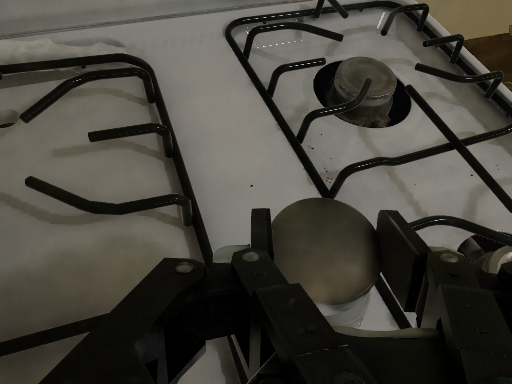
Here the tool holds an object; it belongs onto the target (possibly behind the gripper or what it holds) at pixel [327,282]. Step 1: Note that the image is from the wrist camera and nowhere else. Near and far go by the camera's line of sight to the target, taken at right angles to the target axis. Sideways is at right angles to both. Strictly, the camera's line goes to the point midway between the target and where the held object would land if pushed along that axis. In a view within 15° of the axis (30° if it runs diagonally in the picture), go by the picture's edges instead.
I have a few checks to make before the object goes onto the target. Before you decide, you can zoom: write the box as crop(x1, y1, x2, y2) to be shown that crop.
crop(220, 144, 460, 384)
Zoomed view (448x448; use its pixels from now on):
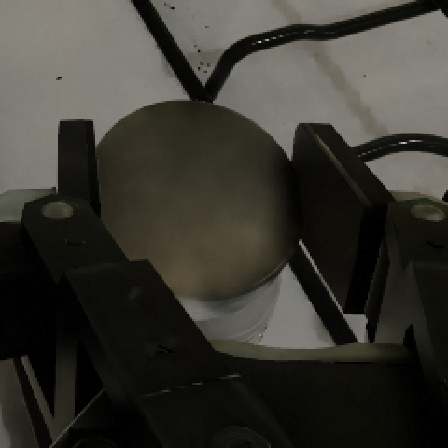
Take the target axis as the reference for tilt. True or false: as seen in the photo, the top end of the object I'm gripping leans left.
True
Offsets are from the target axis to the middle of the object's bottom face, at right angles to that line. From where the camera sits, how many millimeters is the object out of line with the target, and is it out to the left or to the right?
7.3 mm, to the left
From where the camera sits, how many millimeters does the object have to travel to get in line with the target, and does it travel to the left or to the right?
7.3 mm, to the right
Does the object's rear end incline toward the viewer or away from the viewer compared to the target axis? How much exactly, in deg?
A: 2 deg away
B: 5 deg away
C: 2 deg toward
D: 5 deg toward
D
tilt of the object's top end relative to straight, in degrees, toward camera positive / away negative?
+5°
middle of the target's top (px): (199, 259)
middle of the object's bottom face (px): (184, 218)
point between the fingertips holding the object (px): (188, 160)
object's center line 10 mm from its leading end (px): (192, 199)
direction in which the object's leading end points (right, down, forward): [-0.05, 0.54, 0.84]
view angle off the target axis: 29 deg
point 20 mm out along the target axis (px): (224, 219)
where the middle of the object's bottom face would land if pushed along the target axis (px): (171, 242)
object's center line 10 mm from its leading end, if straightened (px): (195, 196)
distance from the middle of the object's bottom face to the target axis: 7.3 mm
